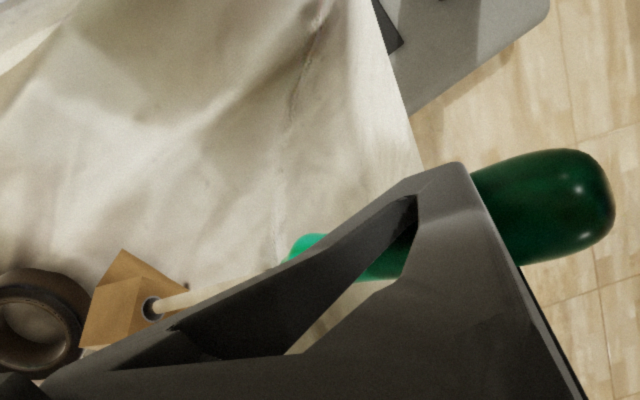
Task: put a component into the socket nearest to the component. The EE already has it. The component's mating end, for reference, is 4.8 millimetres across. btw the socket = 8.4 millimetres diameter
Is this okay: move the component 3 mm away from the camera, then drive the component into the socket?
No. Swing the component's tail end 3° down in the image, pivoting on its leading end. Then make that move, and push it straight in.
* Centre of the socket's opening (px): x=153, y=309
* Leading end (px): x=147, y=309
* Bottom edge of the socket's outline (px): x=154, y=320
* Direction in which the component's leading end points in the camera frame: [-0.76, 0.28, 0.59]
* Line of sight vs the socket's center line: 32°
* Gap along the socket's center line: 2 mm
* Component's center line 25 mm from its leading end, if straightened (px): x=189, y=302
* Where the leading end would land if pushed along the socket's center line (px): x=145, y=310
